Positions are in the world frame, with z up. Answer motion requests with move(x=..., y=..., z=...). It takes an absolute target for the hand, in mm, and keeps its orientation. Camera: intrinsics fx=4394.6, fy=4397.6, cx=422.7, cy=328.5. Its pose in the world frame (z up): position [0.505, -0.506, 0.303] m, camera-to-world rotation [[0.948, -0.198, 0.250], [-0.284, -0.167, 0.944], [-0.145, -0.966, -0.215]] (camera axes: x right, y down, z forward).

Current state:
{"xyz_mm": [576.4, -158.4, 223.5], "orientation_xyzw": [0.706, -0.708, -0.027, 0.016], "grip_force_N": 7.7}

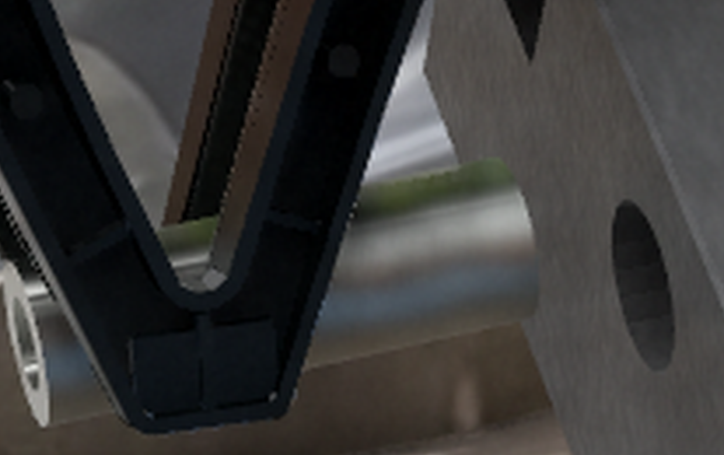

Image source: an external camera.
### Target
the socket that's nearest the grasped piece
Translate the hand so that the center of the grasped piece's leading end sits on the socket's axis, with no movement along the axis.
move(x=576.4, y=-167.0, z=219.1)

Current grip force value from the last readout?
7.7 N
